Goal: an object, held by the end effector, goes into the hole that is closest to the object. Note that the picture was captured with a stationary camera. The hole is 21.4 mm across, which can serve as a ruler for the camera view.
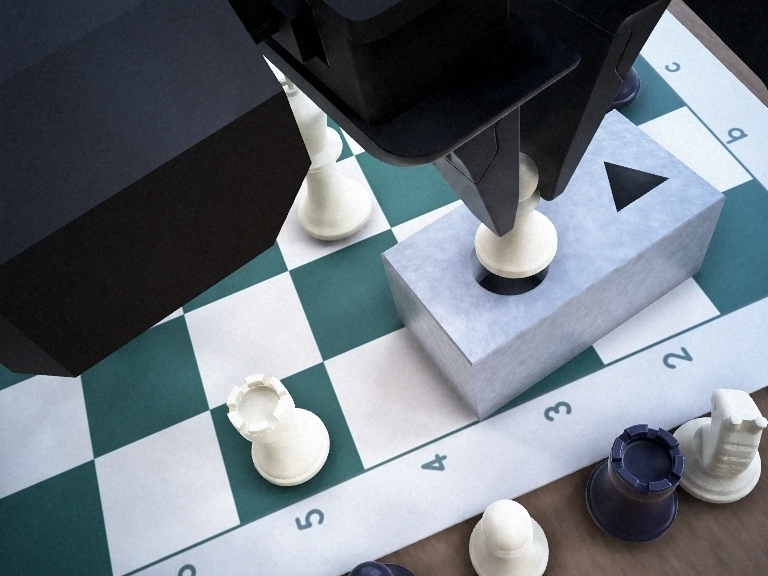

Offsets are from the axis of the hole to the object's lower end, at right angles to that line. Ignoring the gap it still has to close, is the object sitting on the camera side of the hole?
Yes
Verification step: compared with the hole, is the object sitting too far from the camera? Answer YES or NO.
NO
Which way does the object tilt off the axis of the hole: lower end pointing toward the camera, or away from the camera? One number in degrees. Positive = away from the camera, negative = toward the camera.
-1
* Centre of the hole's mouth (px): (509, 261)
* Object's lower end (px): (515, 246)
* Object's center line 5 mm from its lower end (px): (515, 234)
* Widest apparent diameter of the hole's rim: 81 px
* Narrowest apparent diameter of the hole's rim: 66 px
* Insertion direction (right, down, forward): [0.16, 0.52, 0.84]
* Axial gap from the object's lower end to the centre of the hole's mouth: 9.4 mm
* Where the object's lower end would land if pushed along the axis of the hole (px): (516, 266)
